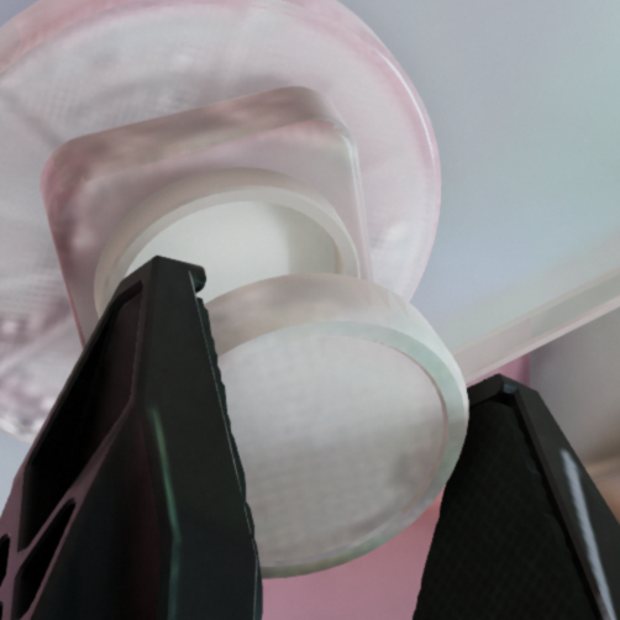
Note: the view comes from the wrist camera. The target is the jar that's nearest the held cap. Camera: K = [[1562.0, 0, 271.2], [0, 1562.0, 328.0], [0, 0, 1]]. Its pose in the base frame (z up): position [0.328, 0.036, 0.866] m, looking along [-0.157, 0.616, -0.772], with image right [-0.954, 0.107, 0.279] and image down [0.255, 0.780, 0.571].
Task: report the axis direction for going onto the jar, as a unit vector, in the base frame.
[0.00, 0.00, -1.00]

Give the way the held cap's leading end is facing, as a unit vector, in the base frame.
[0.00, 0.02, -1.00]

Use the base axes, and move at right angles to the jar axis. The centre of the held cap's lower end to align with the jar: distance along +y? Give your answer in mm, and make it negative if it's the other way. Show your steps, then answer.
Move right ≈ 0.3 mm, along [-0.97, -0.23, 0.00]
Move farther from the camera ≈ -2.1 mm, along [-0.23, 0.97, 0.00]
y: 0.3 × -0.23 + -2.1 × 0.97 = -2.1 mm
Answer: -2.1

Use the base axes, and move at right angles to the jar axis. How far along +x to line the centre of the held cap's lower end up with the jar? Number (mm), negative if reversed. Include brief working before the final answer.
Move right ≈ 0.3 mm, along [-0.97, -0.23, 0.00]
Move farther from the camera ≈ -2.1 mm, along [-0.23, 0.97, 0.00]
x: 0.3 × -0.97 + -2.1 × -0.23 = 0.2 mm
Answer: 0.2

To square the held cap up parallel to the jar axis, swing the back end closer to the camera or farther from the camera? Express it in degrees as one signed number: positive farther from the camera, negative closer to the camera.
1

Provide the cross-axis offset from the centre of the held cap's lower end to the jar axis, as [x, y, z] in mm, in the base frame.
[0.2, -2.1, 0.0]

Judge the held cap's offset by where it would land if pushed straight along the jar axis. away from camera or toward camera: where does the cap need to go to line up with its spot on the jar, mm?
toward camera, 2.1 mm

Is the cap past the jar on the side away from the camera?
Yes

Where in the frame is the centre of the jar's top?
(234, 297)

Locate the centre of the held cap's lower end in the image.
(285, 412)

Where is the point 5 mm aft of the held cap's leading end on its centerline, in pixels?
(301, 446)

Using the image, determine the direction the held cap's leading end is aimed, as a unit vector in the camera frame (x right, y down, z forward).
[-0.28, -0.55, 0.79]

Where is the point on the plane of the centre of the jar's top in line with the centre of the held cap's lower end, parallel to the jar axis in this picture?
(239, 314)

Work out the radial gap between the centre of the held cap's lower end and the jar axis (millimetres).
2.1 mm
